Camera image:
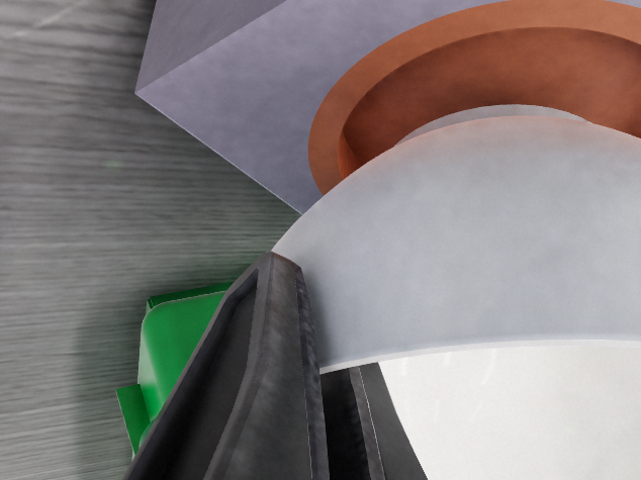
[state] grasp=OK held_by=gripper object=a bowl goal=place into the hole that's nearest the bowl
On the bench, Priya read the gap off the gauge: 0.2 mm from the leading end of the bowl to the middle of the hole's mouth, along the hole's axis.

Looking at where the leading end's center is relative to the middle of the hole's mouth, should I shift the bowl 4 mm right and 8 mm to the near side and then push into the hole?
Yes. It's already straight, so go ahead.

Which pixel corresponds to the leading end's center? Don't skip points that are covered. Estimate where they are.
[493, 180]

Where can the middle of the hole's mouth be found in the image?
[508, 158]

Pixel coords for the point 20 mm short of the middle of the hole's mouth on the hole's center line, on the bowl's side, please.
[516, 233]

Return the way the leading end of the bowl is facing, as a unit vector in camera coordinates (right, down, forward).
[0.06, -0.86, 0.51]

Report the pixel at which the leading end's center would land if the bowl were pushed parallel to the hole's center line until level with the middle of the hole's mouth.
[493, 179]

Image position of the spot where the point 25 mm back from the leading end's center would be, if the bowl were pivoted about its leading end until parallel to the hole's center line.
[502, 272]

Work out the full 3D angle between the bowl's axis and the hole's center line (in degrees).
1
